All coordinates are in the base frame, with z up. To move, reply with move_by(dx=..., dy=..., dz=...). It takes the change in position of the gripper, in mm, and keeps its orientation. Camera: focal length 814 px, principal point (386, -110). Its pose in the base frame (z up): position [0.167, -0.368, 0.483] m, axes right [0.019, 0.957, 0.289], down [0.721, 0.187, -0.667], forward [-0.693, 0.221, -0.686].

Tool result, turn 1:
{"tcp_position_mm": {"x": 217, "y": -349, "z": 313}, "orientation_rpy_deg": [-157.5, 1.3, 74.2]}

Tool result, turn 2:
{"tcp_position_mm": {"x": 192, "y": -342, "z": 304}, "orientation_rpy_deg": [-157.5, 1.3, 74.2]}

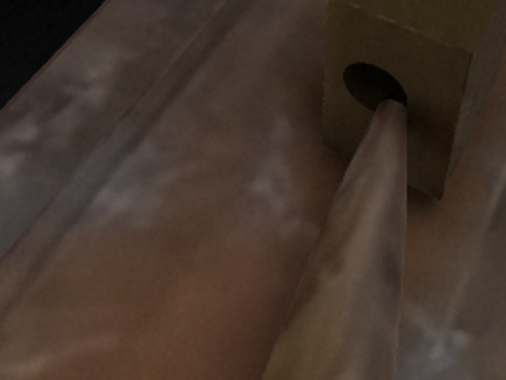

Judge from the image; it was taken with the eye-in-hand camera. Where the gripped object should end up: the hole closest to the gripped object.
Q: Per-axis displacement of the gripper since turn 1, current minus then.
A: {"x": -25, "y": 7, "z": -9}

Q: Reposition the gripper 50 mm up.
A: move_by(dx=0, dy=0, dz=50)

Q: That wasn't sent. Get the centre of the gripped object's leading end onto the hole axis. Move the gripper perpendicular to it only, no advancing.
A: move_by(dx=-3, dy=-6, dz=2)
